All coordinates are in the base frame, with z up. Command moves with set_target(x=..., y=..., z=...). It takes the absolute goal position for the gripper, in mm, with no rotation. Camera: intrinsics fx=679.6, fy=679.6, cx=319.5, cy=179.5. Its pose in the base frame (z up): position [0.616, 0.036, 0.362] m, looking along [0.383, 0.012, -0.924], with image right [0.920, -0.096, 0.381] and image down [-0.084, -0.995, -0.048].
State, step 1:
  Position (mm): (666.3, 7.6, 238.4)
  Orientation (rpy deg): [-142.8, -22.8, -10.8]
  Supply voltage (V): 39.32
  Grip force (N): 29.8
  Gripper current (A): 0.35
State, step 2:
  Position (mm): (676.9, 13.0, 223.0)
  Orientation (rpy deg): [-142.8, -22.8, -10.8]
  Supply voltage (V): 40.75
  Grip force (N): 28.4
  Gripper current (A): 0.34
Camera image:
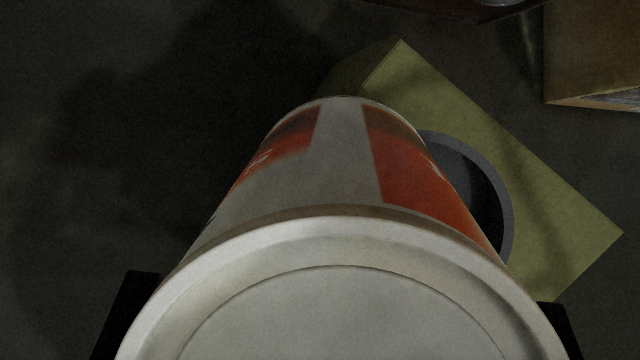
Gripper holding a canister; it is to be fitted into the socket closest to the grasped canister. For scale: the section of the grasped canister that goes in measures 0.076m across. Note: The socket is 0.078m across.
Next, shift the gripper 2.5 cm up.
set_target(x=676.9, y=13.0, z=248.0)

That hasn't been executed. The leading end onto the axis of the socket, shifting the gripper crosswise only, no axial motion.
set_target(x=702.6, y=-8.6, z=230.3)
